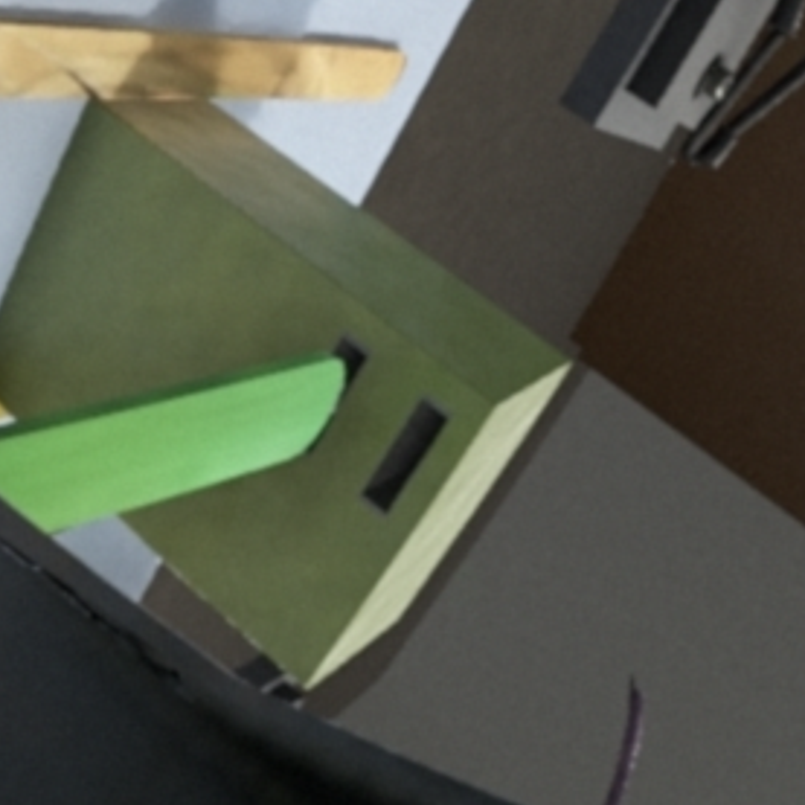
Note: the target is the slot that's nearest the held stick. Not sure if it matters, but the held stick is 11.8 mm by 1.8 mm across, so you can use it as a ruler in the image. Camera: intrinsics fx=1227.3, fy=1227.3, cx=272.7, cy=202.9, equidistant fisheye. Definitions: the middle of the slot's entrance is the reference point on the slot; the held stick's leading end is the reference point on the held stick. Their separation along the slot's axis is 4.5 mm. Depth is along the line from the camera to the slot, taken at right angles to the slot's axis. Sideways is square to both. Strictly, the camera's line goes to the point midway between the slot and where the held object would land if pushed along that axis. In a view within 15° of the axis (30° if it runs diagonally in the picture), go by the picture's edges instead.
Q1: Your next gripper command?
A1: Swing the held stick's back end 4° toward the bottom of the picture, pivoting on its leading end. Twist it 7° clockwise, as seen from its back end. Shift the held stick 3 mm further from the camera. Then slide it straight in.
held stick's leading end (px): [328, 398]
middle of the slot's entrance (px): [326, 395]
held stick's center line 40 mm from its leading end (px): [54, 472]
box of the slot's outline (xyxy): [286, 336, 368, 453]
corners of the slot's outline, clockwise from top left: [342, 336], [368, 356], [310, 453], [286, 433]
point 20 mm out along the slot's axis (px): [223, 437]
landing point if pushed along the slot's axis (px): [348, 389]
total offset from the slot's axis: 3 mm
